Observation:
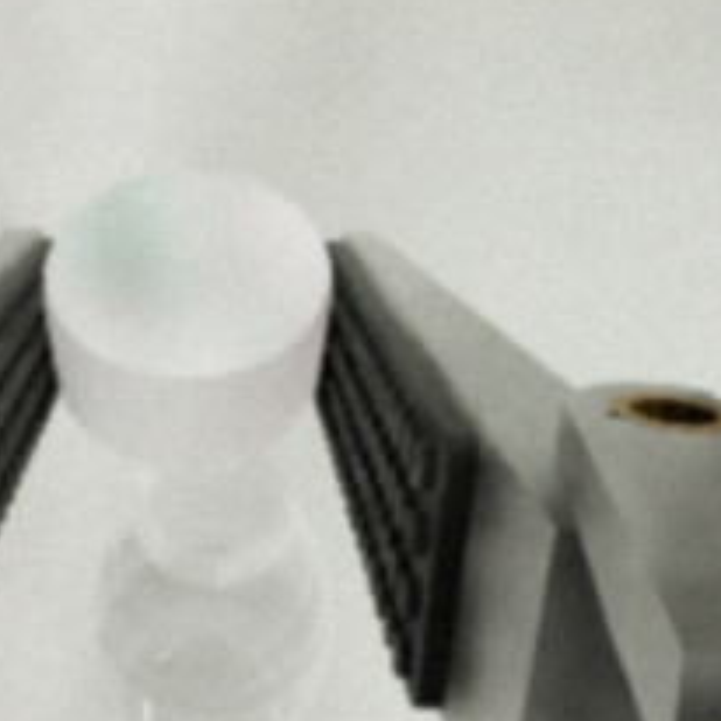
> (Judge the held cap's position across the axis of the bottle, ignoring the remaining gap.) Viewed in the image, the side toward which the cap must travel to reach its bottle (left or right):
Right

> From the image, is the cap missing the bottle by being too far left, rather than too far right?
Yes

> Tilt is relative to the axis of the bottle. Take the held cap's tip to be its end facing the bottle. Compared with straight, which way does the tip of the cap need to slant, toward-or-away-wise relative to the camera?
Away from the camera
